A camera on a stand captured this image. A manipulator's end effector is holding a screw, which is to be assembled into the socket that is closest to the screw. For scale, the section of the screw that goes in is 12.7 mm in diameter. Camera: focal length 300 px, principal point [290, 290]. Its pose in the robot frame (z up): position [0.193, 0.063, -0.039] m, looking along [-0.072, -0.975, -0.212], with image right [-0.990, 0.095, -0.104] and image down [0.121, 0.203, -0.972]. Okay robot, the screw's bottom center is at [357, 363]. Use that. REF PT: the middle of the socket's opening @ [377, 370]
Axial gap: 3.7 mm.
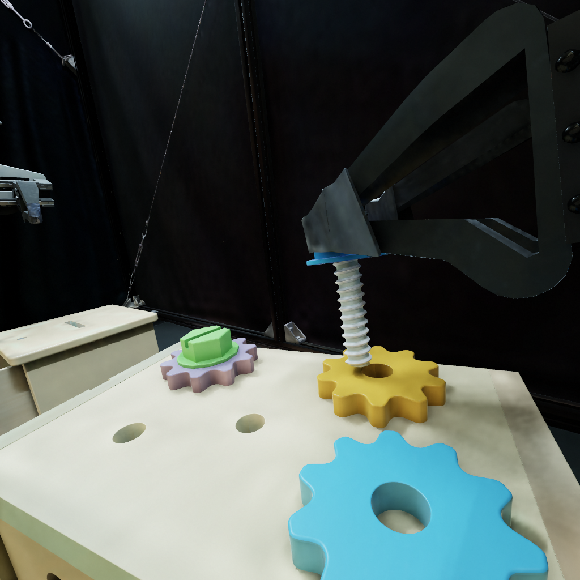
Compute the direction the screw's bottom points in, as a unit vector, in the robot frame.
[-0.02, 0.13, -0.99]
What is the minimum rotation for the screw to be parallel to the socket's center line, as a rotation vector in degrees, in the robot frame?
[-7, -1, 0]
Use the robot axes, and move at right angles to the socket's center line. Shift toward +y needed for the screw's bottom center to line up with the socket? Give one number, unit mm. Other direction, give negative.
+1.3
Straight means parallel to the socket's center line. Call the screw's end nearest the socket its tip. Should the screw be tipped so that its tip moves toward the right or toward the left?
Its tip should move toward the left.
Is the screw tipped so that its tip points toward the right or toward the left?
Its tip points toward the right.
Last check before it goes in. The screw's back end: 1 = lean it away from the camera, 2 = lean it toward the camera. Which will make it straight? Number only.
2
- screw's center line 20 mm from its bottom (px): [352, 320]
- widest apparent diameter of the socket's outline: 31 px
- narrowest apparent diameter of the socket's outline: 14 px
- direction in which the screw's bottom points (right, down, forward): [0.14, 0.99, 0.09]
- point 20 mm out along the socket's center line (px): [375, 327]
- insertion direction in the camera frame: [0.10, 0.97, 0.21]
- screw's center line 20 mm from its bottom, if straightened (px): [355, 321]
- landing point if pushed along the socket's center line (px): [358, 371]
